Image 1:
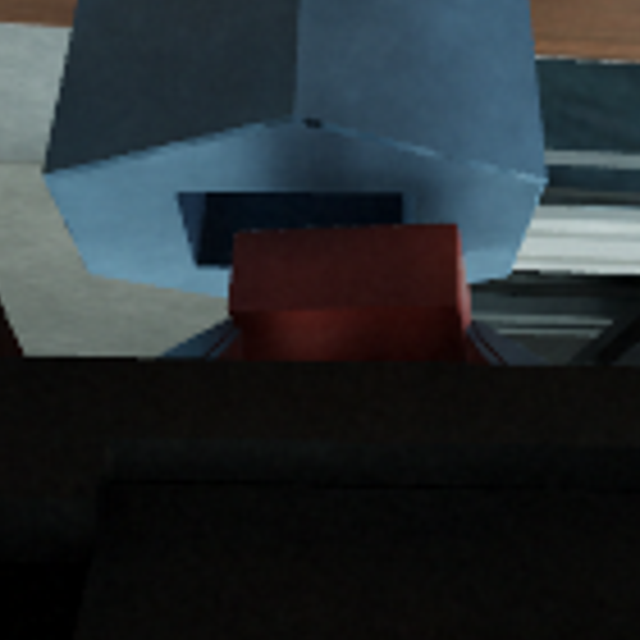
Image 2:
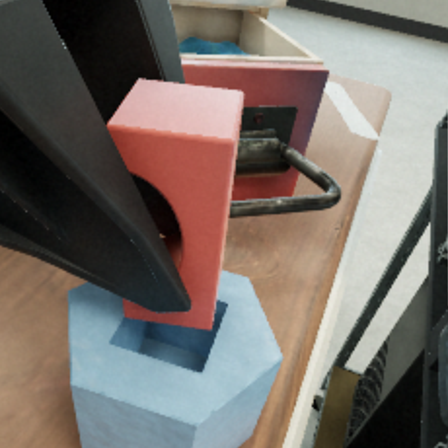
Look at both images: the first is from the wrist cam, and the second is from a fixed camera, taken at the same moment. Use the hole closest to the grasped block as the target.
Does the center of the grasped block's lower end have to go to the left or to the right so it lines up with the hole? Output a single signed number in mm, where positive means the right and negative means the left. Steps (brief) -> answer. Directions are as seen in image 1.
Leading end at (358, 265), hole at (298, 233)
Gap along the axis ≈ 4.9 mm
Pushed straight in, it lands at (359, 228)
Its miss has a component of 60.1 px to the right
Scale that way ≈ 7.17 px/mm
Offset = 60.1 / 7.17 = 8.4 mm
Answer: -8.4

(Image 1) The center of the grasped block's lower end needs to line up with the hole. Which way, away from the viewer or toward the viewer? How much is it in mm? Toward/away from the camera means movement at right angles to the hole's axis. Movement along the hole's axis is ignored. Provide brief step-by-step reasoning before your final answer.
Image 1: leading end at (358, 265), hole at (298, 233)
Image 2: leading end at (175, 293), hole at (172, 322)
Let g be the gap along the axis, d the offset away from image 1's camera, and s the offset to the right in image 1
s ≈ 8.4 mm
In image 1 it looks 3.9 mm out along the axis: 0.95 g + 0.32 d - 0.01 s = 3.9
In image 2 it looks 0.3 mm across the axis (right is positive): 0.96 d + 0.27 s = 0.3
Solving: g = 4.9 mm, d = -2.1 mm
Answer: Away, 2.1 mm

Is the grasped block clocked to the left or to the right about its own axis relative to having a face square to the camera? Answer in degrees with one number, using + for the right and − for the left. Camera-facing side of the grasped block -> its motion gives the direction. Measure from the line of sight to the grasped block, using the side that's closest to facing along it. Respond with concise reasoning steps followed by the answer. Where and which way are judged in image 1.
Across its leading end, its midline runs from (254, 268) to (464, 261)
Square to the camera, that would run from (252, 263) to (464, 267)
So it's rolled about 8° to the left
Answer: -8

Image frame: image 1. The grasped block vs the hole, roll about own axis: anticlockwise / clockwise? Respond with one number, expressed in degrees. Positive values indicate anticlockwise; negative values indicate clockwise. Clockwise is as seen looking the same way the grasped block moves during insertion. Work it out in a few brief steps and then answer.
Across its leading end, its midline runs from (254, 268) to (464, 261)
Matched to the hole, that would run from (252, 262) to (464, 267)
So it's rolled about 9° anticlockwise
Answer: +9

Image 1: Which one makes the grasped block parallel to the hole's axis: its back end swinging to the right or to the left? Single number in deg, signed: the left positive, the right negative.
-1

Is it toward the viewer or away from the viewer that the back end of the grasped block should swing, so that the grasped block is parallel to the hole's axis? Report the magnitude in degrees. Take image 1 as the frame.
Away, 3°

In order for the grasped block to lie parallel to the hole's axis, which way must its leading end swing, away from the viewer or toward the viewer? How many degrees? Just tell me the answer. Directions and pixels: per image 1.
Toward, 3°
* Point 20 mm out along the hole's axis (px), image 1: (291, 393)
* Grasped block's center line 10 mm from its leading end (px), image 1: (356, 344)
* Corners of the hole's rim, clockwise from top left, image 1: (175, 191), (417, 193), (405, 268), (194, 267)
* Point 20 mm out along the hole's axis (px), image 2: (176, 276)
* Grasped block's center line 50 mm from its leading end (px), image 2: (179, 148)
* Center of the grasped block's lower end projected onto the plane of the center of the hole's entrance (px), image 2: (174, 303)
